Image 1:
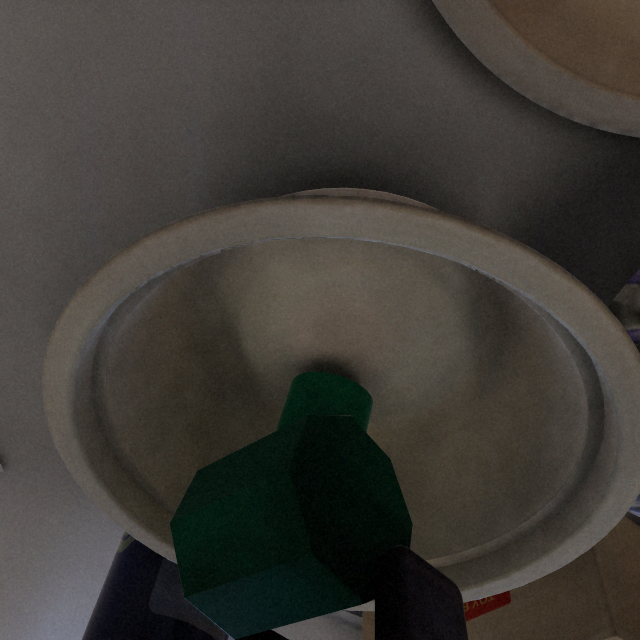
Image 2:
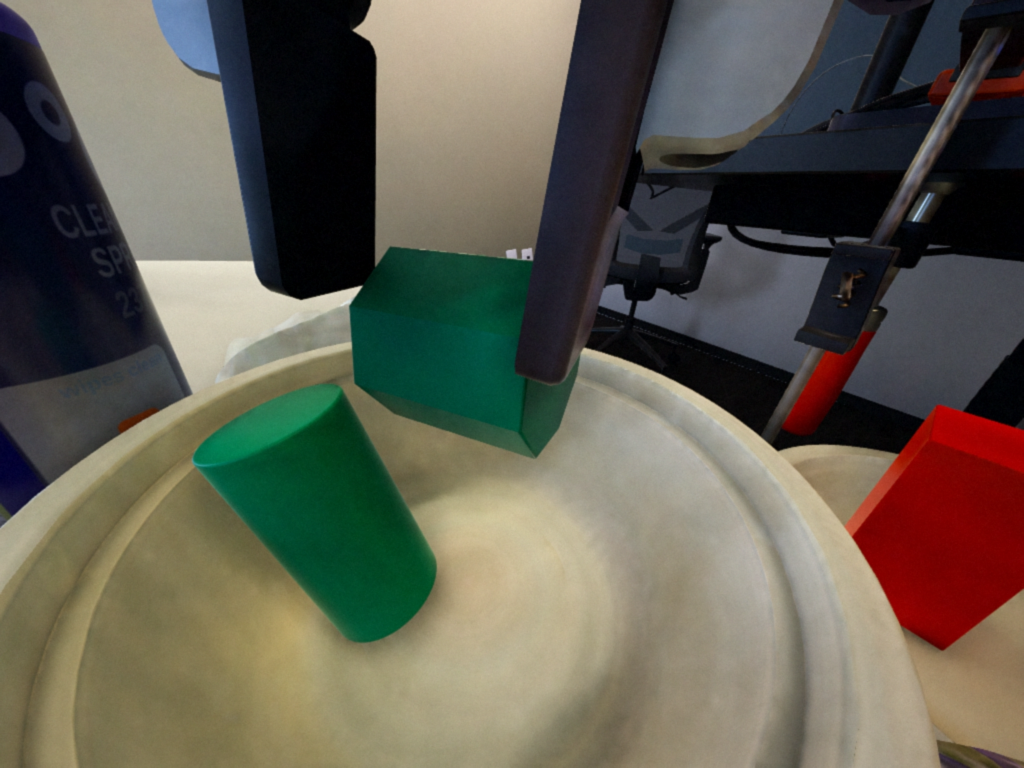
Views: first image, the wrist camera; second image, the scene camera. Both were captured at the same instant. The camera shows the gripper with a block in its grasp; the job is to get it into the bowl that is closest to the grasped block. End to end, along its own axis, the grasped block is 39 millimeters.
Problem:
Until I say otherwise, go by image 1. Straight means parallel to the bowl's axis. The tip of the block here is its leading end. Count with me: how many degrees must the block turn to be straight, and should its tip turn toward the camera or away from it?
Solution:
5 degrees, toward the camera.

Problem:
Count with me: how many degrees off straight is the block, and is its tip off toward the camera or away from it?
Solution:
5 degrees, away from the camera.

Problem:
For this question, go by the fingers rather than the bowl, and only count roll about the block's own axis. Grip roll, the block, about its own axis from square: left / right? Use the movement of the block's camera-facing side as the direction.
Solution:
Right

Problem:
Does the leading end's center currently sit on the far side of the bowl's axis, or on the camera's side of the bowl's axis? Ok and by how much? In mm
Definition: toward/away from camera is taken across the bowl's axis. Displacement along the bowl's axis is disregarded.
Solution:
Camera's side, 4 mm

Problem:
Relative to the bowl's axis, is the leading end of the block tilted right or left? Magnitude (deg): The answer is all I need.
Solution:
Right, 7°

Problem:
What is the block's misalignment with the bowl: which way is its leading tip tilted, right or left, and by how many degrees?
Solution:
Right, 7 degrees

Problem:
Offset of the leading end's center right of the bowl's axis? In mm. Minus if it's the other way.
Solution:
-6

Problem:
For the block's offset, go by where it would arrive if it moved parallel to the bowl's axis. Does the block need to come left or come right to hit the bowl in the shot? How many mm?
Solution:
Right, 6 mm
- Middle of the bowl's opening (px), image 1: (334,465)
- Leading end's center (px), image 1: (313,462)
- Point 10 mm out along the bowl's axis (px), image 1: (331,497)
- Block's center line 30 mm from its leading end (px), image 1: (280,564)
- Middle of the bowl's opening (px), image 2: (465,447)
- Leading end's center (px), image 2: (476,421)
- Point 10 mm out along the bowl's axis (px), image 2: (465,412)
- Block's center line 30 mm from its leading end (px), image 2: (483,297)
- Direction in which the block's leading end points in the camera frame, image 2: [-0.09, 0.93, 0.34]
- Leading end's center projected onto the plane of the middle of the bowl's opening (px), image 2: (475,431)
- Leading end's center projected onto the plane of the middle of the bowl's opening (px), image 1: (314,453)

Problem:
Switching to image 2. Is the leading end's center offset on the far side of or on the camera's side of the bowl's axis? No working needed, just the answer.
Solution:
Far side

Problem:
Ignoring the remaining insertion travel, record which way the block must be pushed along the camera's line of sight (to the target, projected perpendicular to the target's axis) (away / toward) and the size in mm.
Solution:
Toward, 6 mm
